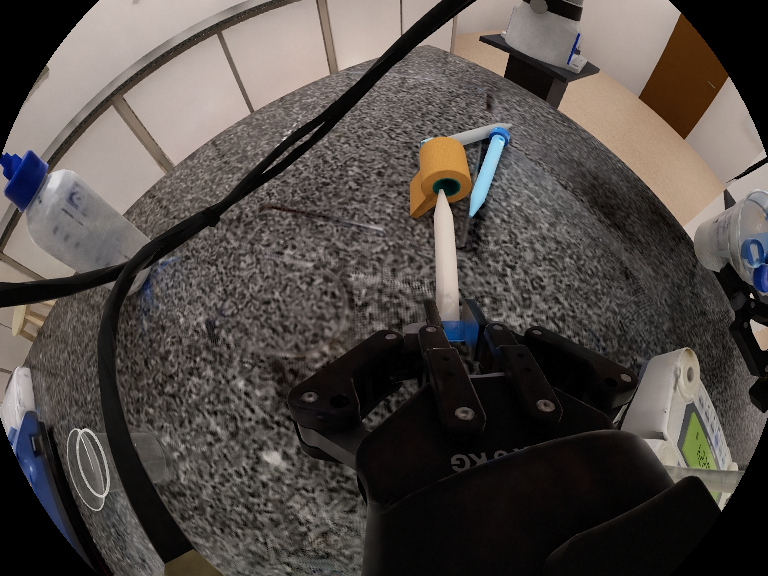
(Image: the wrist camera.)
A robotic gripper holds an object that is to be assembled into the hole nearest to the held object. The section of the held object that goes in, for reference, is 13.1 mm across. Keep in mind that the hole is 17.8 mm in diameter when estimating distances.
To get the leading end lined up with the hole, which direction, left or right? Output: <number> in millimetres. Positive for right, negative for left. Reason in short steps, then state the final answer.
Leading end at (441, 190), hole at (446, 187)
Gap along the axis ≈ 1.8 mm
Pushed straight in, it lands at (441, 188)
Its miss has a component of 5.6 px left
Scale that way ≈ 1.37 px/mm
Offset = 5.6 / 1.37 = 4.1 mm
So: 4.1

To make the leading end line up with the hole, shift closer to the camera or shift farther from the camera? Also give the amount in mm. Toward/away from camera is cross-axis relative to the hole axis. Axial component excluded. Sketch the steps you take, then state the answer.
Leading end at (441, 190), hole at (446, 187)
Gap along the axis ≈ 1.8 mm
Pushed straight in, it lands at (441, 188)
Its miss has a component of 0.4 px farther from the camera
Scale that way ≈ 0.9 px/mm
Offset = 0.4 / 0.9 = 0.4 mm
So: 0.4 mm closer

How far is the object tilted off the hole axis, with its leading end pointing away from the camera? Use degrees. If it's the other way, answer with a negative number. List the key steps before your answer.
Leading end at (441, 190)
50 mm back along its center line: (445, 254)
If it were straight, that would be at (446, 250)
The difference has a component of 4.2 px farther from the camera
At about 0.74 px/mm, that's 4.2 / 0.74 = 5.7 mm
Its back end leans asin(5.7 / 50) = 7° that way, so its leading end points closer to the camera
So: -7
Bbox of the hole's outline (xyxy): [434, 179, 458, 195]
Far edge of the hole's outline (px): (447, 195)
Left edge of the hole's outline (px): (434, 188)
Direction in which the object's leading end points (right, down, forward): [0.02, -0.97, 0.25]
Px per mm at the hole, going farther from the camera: 0.9
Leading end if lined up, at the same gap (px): (446, 189)
